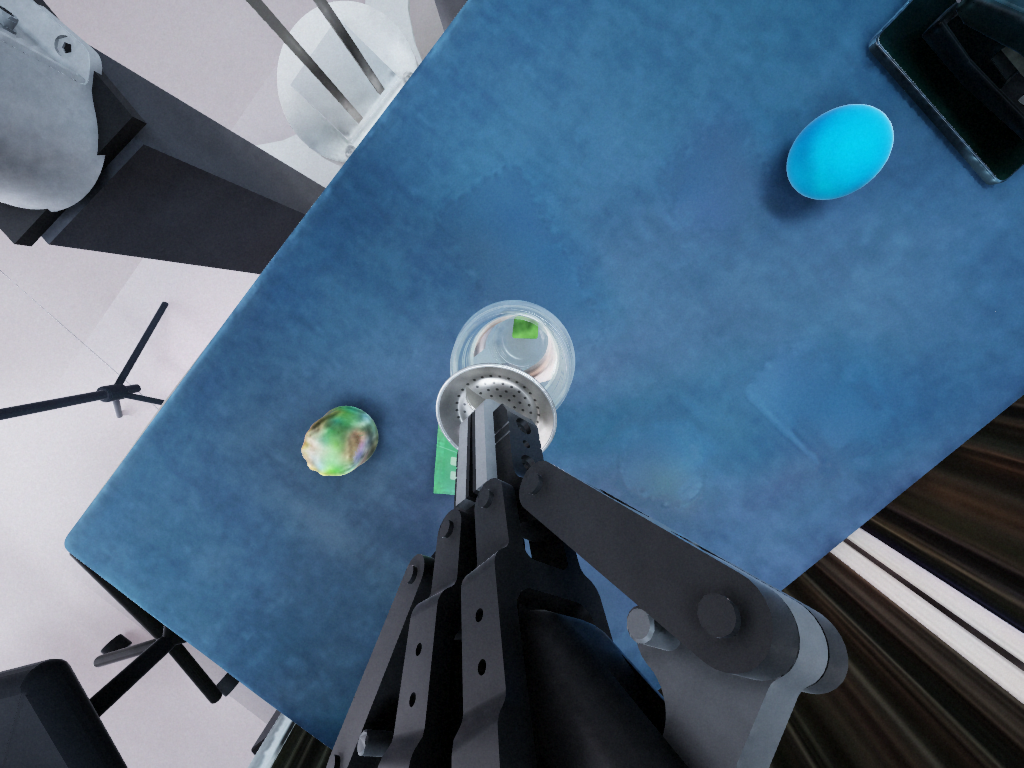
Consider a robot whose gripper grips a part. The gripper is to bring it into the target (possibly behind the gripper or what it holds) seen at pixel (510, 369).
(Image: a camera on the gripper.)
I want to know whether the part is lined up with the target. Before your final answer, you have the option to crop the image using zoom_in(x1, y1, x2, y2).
zoom_in(380, 290, 600, 510)
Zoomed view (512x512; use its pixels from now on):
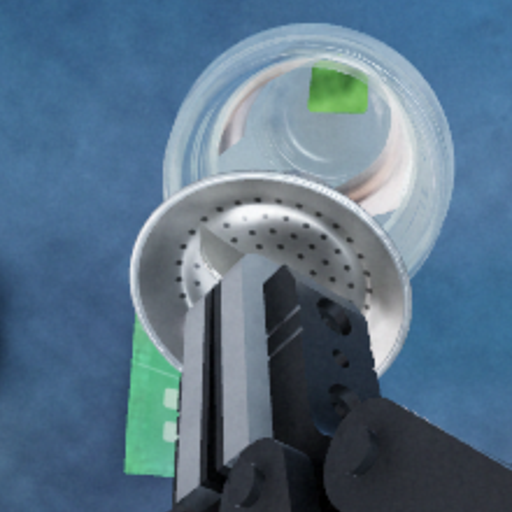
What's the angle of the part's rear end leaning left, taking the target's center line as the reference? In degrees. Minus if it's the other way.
6
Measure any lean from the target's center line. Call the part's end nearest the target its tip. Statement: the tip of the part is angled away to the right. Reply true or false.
true
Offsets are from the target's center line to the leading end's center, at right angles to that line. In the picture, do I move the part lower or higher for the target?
Move it higher in the picture.
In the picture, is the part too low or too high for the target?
It's too low in the picture.
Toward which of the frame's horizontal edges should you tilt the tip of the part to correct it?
Toward the bottom edge
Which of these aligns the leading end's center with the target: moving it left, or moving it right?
Right
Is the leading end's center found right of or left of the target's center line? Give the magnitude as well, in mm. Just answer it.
Left, 1.5 mm
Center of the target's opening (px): (304, 185)
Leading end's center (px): (294, 218)
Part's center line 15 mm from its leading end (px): (280, 260)
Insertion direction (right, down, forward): [0.05, -0.18, 0.98]
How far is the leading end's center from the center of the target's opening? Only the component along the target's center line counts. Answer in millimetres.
Hard to tell when looking along the axis: roughly 0 to 19 mm. A side view would help.
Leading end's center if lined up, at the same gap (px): (302, 190)
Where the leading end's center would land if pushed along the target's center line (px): (296, 212)
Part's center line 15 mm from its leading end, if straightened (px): (289, 233)
